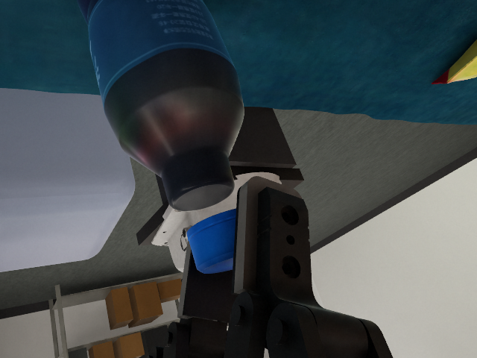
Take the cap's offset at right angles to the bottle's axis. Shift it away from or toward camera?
Away
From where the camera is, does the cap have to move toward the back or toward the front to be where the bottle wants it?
back
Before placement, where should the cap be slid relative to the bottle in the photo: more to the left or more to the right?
It should be slid more to the left.
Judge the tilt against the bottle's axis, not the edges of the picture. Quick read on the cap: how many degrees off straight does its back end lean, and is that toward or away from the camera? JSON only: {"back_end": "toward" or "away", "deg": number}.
{"back_end": "away", "deg": 4}
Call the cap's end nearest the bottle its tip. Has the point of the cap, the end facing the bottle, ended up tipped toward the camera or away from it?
Toward the camera
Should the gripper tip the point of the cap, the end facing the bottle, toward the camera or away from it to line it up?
Away from it
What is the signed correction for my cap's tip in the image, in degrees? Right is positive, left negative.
-2°
